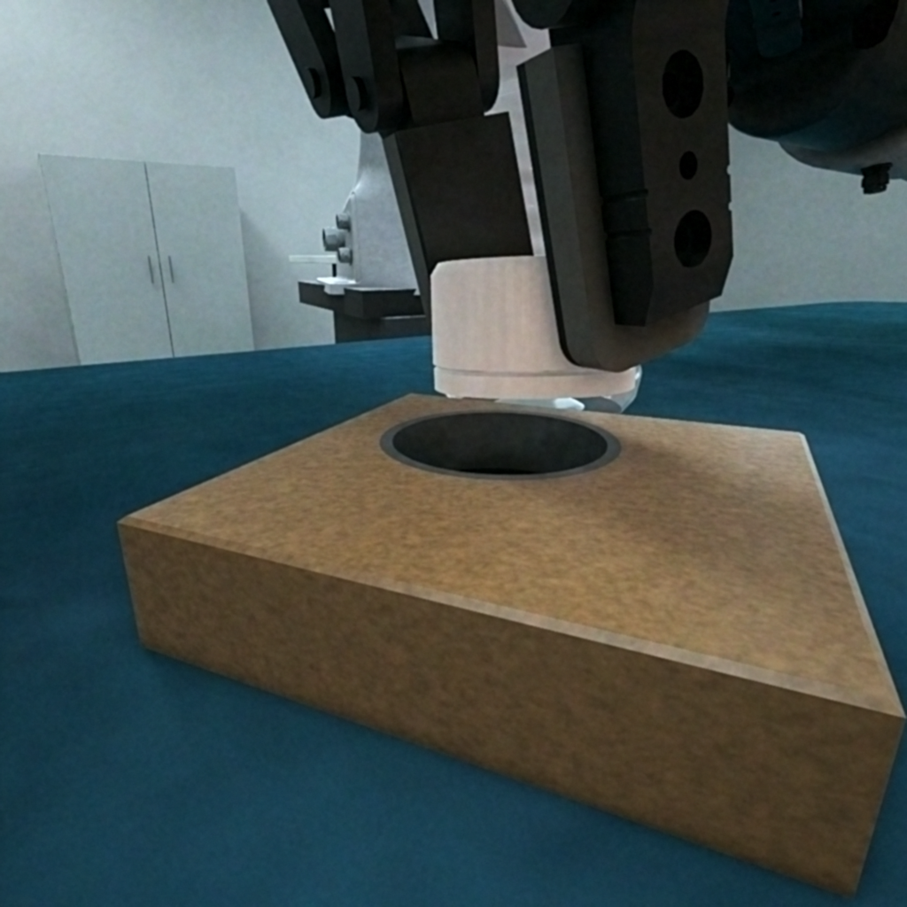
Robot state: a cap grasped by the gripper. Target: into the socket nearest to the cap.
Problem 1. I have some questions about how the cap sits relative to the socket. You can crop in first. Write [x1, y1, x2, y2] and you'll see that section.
[340, 90, 890, 640]
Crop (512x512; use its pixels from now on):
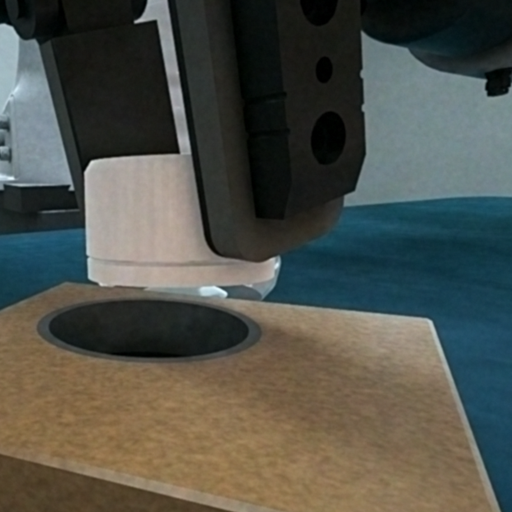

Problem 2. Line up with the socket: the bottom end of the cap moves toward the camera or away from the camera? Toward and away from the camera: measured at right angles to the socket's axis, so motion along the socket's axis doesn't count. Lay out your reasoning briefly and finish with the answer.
Leading end at (179, 277), socket at (147, 324)
Gap along the axis ≈ 9.9 mm
Pushed straight in, it lands at (177, 330)
Its miss has a component of 5.0 px toward the camera
Scale that way ≈ 1.58 px/mm
Offset = 5.0 / 1.58 = 3.2 mm
Answer: away

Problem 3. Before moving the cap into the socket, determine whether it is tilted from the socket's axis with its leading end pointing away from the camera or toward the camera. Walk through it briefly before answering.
If it were straight, the cap would be seen about 78° from end-on
It's seen about 81° from end-on
Its upper end leans 81 - 78 = 3° away from the camera, so its leading end points toward the camera
Answer: toward

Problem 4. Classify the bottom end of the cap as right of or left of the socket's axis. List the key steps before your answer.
Leading end at (179, 277), socket at (147, 324)
Gap along the axis ≈ 9.9 mm
Pushed straight in, it lands at (177, 330)
Its miss has a component of 29.8 px right
Scale that way ≈ 5.36 px/mm
Offset = 29.8 / 5.36 = 5.6 mm
Answer: right

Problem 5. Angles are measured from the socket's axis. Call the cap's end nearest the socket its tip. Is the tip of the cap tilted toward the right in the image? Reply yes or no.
yes

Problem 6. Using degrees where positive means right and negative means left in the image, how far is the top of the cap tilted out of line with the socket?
-2°

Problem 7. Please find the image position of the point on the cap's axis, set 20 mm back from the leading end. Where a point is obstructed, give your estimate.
(179, 160)

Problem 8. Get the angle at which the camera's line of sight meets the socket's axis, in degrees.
73 deg

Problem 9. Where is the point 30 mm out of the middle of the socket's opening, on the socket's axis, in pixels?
(151, 159)

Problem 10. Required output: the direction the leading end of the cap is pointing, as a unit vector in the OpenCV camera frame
[0.03, 0.97, 0.26]
